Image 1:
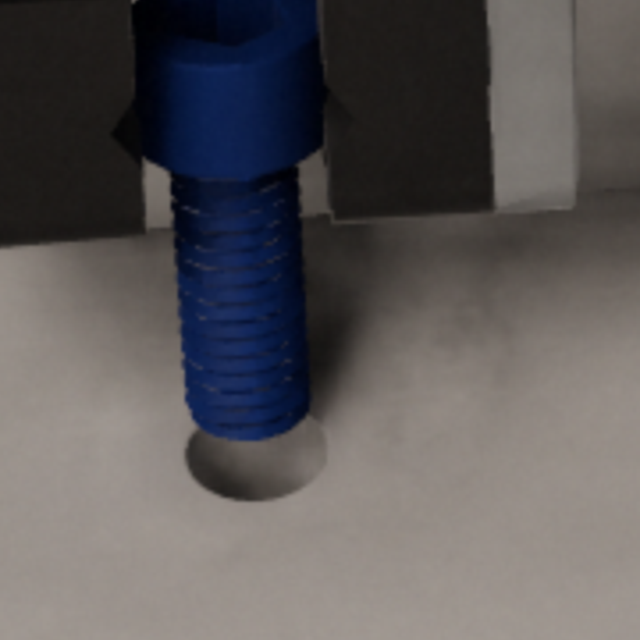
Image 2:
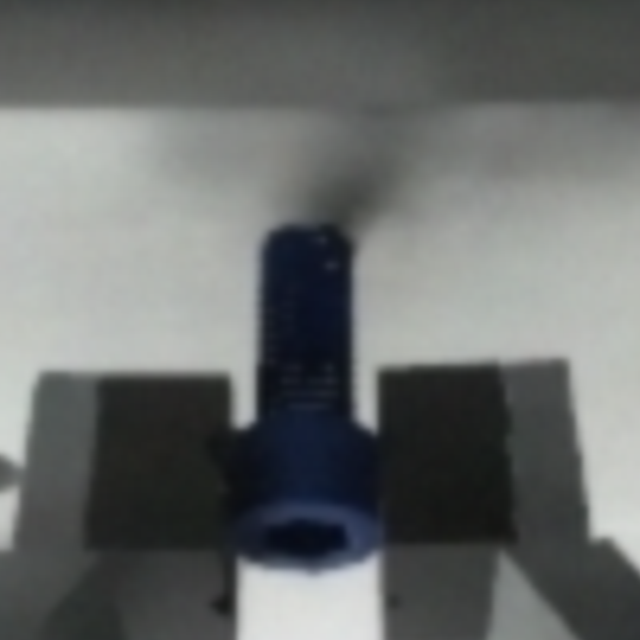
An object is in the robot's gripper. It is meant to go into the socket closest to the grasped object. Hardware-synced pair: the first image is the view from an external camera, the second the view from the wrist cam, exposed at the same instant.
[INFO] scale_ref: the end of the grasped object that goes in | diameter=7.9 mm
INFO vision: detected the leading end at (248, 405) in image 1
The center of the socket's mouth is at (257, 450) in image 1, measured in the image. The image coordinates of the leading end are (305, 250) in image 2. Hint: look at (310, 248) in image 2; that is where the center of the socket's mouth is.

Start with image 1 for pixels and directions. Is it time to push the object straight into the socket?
Not yet. Tilt the object's tail end 9 degrees toward the camera, pivoting on its leading end. Move the object 2.5 mm toward the camera. Then slide it straight in.
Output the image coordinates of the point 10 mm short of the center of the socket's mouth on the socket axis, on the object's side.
(246, 331)
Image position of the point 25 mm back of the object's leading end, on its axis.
(226, 57)
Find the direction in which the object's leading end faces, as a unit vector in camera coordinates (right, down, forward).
[0.07, 0.85, 0.51]
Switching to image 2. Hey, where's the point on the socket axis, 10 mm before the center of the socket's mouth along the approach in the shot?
(308, 352)
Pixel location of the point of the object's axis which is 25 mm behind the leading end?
(305, 507)
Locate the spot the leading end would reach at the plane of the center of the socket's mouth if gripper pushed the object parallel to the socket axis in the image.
(306, 234)
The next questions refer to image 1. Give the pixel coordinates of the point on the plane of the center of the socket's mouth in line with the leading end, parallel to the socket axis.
(250, 423)
